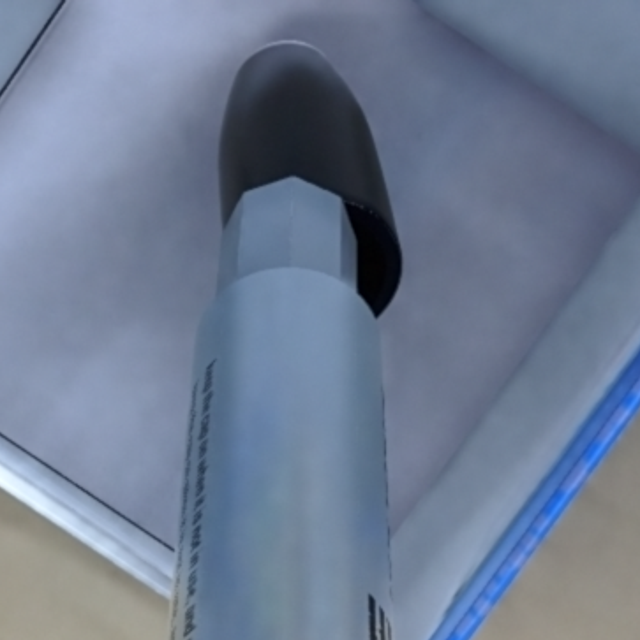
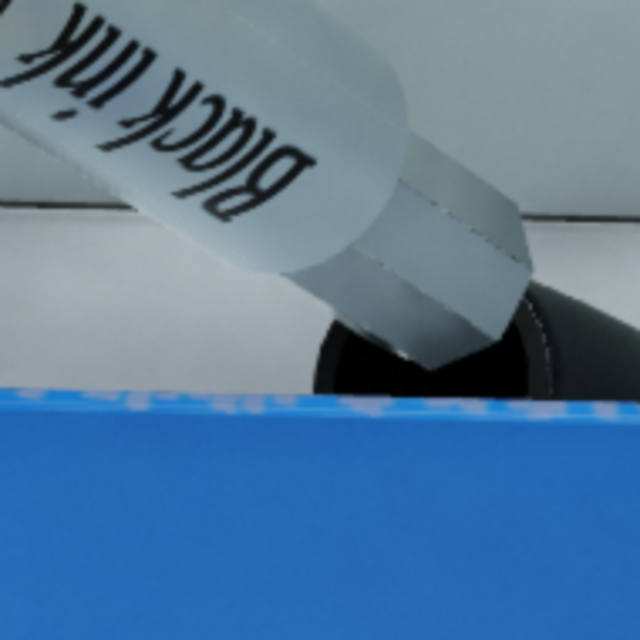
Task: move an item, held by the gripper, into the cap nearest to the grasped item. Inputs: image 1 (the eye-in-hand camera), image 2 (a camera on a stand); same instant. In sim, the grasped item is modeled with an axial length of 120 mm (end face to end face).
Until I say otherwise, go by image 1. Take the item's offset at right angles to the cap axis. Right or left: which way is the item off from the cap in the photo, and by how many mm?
Left, 3 mm
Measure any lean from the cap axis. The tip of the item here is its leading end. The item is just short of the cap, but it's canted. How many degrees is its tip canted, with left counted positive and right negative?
-5°
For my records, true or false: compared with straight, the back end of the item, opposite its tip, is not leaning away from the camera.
True
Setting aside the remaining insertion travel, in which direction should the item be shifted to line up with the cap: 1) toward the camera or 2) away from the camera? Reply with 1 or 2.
2
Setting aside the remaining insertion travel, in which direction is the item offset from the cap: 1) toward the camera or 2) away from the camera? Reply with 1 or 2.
1
